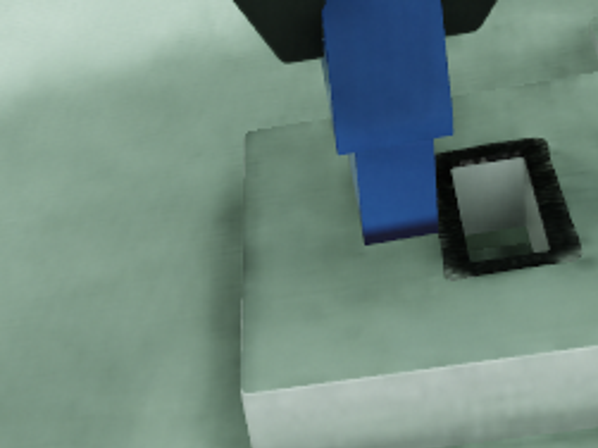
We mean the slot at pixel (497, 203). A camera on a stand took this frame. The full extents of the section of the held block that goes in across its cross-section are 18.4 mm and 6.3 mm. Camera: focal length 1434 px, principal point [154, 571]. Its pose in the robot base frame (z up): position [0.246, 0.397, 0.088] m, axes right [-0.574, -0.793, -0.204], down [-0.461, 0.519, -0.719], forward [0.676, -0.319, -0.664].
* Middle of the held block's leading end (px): [388, 177]
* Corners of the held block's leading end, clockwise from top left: [342, 127], [409, 114], [438, 233], [364, 245]
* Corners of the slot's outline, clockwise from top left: [448, 161], [524, 149], [552, 250], [469, 263]
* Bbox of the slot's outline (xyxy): [448, 149, 552, 263]
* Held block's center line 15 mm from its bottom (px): [374, 21]
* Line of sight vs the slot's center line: 60°
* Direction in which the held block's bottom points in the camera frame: [0.19, 0.64, 0.74]
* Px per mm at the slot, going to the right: 10.7
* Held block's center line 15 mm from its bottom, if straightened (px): [370, 12]
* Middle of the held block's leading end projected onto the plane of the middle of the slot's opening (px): [397, 266]

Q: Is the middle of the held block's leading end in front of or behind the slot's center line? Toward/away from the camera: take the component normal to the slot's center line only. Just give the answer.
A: In front

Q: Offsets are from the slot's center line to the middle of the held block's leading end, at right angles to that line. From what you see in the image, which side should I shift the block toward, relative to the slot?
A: The right

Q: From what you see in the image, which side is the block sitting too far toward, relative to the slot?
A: The left

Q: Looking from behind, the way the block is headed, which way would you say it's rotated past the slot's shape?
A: Counterclockwise.

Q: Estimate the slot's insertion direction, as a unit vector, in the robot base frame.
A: [0.00, 0.00, -1.00]

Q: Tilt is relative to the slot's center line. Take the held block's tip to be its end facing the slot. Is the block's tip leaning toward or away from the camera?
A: It's leaning away from the camera.

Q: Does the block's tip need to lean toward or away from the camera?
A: It needs to lean toward the camera.

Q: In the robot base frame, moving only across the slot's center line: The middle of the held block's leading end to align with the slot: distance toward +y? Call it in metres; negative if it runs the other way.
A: -0.0133

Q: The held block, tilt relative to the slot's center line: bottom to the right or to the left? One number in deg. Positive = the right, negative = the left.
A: -1

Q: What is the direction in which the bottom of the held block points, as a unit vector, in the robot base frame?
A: [0.09, -0.06, -0.99]

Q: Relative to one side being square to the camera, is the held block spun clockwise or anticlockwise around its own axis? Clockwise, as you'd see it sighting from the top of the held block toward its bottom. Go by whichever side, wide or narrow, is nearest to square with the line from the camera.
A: Anticlockwise
